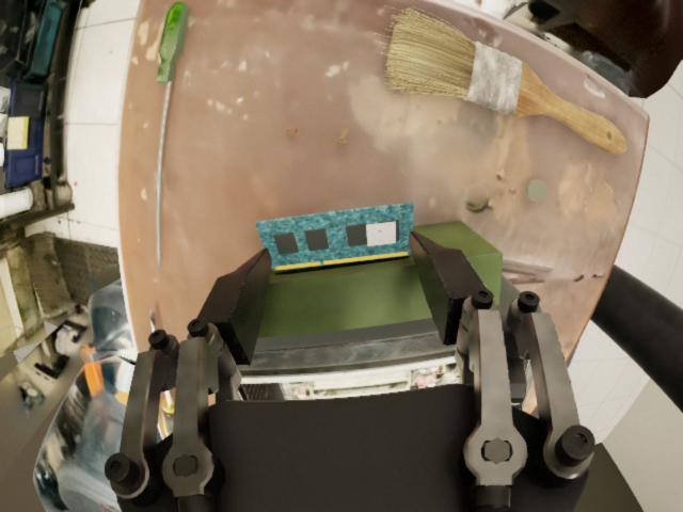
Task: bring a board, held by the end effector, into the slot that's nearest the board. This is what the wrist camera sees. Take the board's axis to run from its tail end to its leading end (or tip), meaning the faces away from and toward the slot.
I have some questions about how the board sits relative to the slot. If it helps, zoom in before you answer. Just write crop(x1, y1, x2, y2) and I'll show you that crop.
crop(220, 110, 490, 380)
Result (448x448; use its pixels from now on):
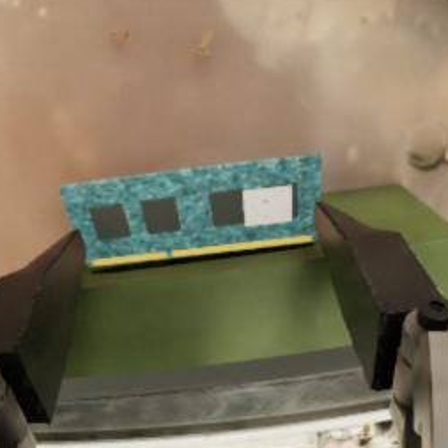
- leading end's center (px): (201, 253)
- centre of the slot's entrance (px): (205, 257)
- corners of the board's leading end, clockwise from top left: (88, 264), (317, 238), (317, 241), (88, 267)
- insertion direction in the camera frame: [0.14, 0.92, 0.36]
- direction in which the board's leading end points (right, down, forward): [0.12, 0.71, 0.69]
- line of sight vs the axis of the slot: 67°
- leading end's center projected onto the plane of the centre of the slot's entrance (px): (202, 258)
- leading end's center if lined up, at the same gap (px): (204, 252)
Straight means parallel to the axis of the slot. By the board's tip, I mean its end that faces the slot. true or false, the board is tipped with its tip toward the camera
false
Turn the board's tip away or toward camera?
toward
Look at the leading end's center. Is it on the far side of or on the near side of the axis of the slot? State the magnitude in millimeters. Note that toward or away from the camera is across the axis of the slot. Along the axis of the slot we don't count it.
0 mm
